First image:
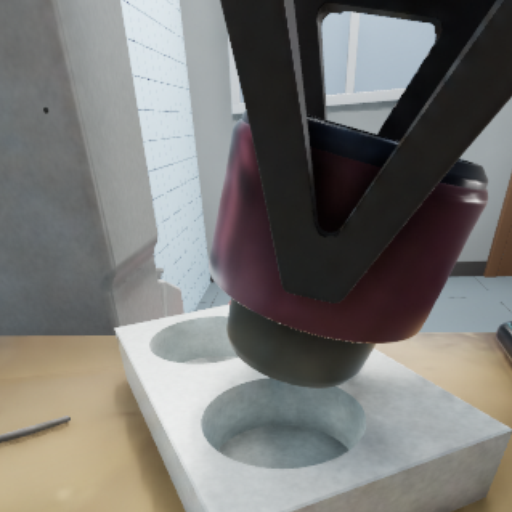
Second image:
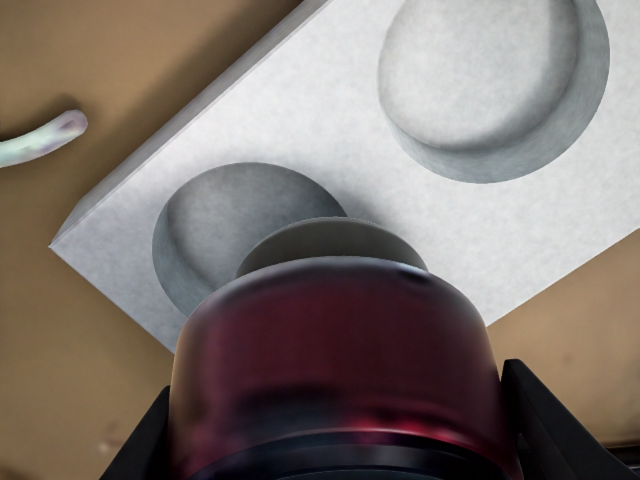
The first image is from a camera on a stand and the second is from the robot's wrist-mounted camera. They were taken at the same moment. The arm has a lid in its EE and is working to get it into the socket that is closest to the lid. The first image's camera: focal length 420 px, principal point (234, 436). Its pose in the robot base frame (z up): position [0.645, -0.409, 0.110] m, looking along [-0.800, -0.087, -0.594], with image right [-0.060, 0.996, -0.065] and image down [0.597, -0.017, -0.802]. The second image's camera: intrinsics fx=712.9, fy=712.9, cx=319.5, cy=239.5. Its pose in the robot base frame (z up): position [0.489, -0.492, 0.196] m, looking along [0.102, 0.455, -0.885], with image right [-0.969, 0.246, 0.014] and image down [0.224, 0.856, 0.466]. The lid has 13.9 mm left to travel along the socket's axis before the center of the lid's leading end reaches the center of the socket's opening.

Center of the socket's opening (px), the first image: (282, 415)
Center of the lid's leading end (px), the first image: (291, 352)
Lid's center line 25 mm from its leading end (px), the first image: (315, 284)
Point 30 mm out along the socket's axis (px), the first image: (282, 331)
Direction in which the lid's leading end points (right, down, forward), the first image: [-0.21, 0.74, 0.63]
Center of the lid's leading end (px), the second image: (331, 282)
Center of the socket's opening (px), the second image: (255, 258)
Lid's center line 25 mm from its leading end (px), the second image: (336, 364)
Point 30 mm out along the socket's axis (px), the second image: (247, 322)
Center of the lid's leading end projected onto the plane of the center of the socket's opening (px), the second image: (329, 255)
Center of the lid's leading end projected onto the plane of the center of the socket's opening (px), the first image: (291, 386)
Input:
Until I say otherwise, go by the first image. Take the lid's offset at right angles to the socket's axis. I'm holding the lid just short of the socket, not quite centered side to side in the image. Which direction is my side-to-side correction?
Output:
Leftward.
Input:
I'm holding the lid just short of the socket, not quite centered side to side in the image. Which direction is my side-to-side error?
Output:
Rightward.
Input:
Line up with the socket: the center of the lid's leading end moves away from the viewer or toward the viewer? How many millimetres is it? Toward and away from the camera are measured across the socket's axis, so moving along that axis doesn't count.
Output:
19.5 mm toward
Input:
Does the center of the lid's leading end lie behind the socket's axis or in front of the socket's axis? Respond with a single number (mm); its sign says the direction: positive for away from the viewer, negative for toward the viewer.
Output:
19.5
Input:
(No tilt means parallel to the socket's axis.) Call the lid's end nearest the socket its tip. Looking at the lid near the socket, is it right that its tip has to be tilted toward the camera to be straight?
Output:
Yes
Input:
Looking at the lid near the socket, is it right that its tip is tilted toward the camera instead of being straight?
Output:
No
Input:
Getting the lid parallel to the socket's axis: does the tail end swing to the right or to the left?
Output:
Left
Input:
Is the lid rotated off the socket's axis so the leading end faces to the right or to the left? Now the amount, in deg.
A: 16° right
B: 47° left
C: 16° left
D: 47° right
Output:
C
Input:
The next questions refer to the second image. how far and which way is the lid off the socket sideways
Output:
19.6 mm right
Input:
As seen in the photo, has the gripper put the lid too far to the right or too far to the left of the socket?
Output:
It has put it too far to the right.
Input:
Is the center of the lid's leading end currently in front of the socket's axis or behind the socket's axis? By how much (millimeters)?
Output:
2.0 mm in front
